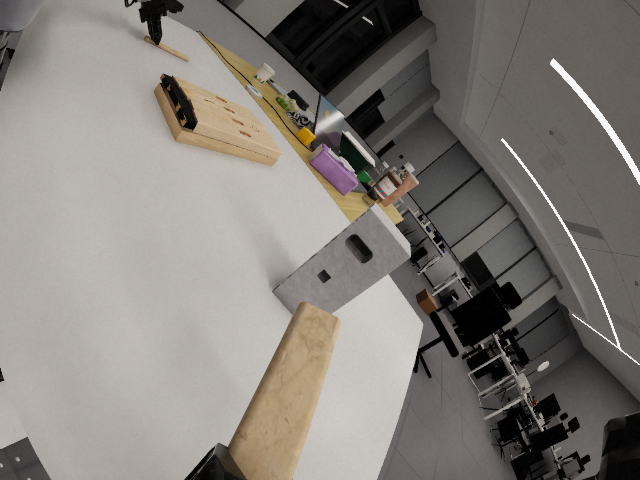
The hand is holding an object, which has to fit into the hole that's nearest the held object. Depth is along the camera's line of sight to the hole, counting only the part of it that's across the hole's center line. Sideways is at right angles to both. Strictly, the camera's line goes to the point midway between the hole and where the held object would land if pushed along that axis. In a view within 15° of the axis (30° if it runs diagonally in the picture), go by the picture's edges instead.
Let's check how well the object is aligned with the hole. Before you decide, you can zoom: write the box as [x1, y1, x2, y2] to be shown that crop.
[170, 200, 450, 480]
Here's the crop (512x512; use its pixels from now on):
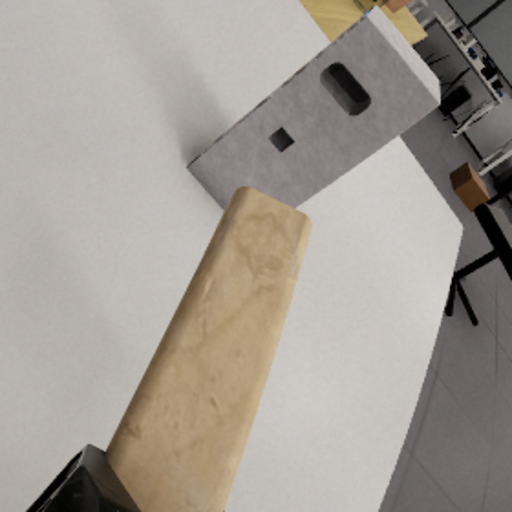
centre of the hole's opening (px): [345, 89]
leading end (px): [272, 210]
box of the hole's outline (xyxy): [315, 58, 375, 120]
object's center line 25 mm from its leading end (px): [247, 274]
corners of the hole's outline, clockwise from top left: [315, 76], [337, 58], [375, 102], [352, 120]
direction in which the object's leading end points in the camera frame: [0.24, -0.44, 0.86]
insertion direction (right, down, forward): [0.28, -0.24, 0.93]
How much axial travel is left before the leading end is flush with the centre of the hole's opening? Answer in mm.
Hard to tell at this size: roughly 112 to 140 mm. A closer look would settle it.
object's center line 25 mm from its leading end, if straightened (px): [243, 258]
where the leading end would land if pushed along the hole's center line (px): [344, 88]
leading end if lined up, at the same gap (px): [273, 211]
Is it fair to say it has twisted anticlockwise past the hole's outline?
Yes
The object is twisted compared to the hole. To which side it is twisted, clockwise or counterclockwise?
Counterclockwise
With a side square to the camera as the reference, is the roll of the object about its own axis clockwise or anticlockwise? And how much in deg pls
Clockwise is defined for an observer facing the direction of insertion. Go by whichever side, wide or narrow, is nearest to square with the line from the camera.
8 degrees clockwise
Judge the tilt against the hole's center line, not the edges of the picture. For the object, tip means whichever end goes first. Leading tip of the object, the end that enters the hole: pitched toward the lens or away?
Toward the lens
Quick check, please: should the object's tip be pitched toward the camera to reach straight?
No
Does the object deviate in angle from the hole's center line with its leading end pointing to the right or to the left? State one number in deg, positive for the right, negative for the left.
-7
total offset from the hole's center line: 0.4 mm
